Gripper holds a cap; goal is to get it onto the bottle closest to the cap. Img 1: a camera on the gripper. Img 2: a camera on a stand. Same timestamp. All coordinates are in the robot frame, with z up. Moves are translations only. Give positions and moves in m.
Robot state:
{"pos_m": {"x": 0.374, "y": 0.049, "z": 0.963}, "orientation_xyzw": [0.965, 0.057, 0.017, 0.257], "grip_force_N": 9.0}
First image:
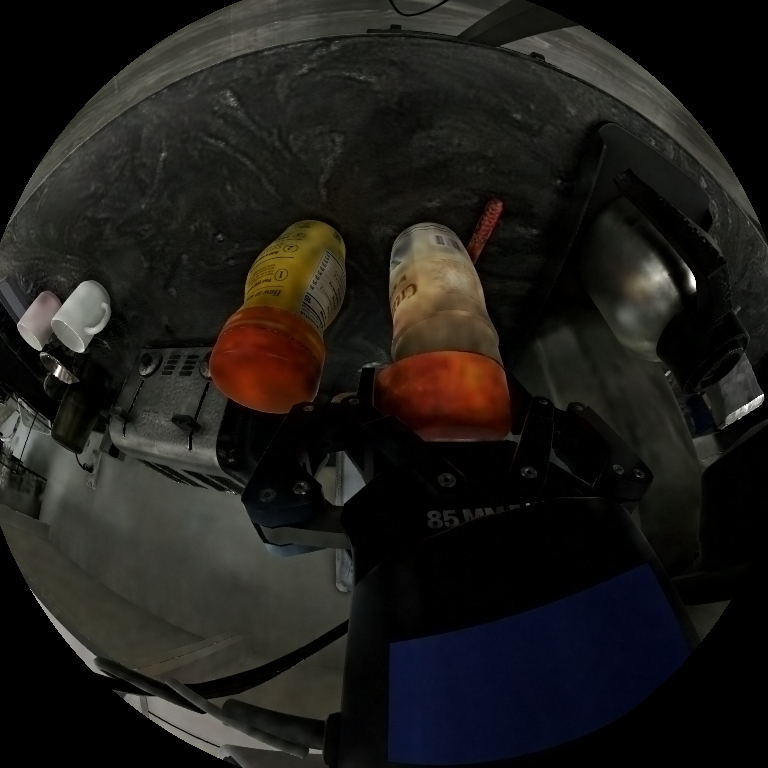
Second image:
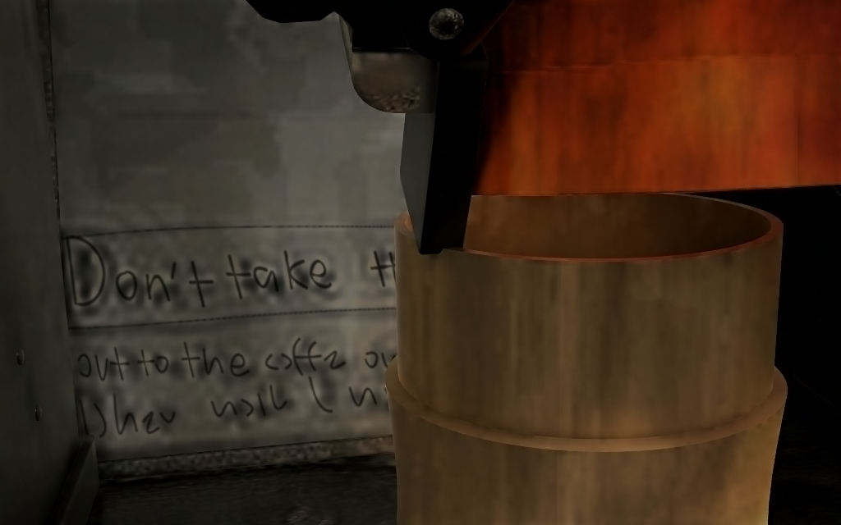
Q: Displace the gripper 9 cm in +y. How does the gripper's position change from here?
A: {"x": 0.000, "y": 0.090, "z": 0.000}

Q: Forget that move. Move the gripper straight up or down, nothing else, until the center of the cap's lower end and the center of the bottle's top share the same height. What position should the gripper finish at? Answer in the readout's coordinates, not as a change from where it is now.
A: {"x": 0.374, "y": 0.049, "z": 0.955}
